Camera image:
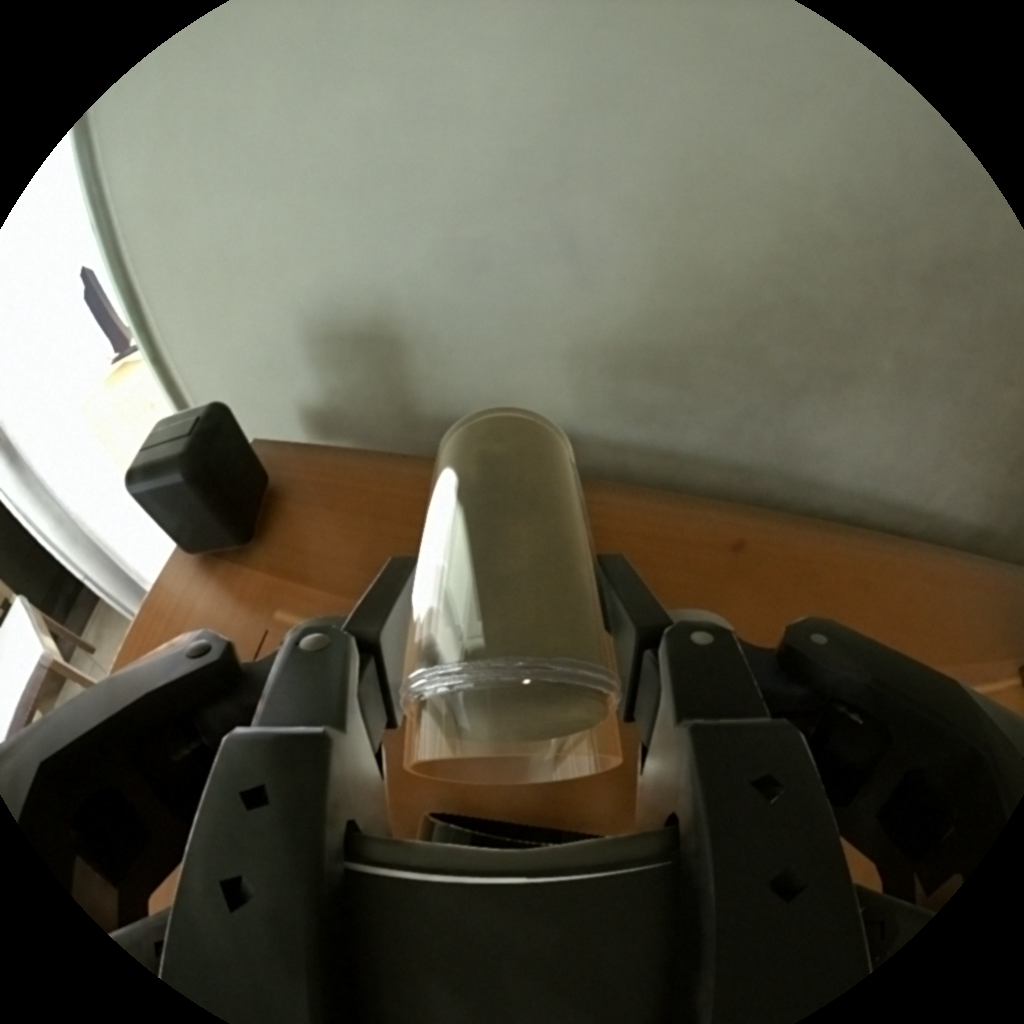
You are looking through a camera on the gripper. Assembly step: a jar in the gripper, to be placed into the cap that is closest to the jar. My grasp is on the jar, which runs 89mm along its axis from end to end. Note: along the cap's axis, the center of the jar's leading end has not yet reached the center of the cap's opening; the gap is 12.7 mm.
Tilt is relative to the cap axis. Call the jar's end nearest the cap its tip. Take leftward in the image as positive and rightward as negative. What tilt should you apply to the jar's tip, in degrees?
11°
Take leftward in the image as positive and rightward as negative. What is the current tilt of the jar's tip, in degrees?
-11°
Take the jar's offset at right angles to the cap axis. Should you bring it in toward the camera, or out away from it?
Out away from it
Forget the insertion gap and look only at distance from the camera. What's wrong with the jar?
Too close to the camera.
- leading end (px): (513, 773)
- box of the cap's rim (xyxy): [428, 812, 618, 845]
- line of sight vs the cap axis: 85°
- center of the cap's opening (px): (522, 831)
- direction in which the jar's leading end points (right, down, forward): [0.03, 0.71, -0.71]
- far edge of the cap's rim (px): (522, 824)
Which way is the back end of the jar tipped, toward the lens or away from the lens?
Away from the lens
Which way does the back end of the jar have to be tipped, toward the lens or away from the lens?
Toward the lens
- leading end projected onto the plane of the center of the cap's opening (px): (500, 837)
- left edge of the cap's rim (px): (429, 812)
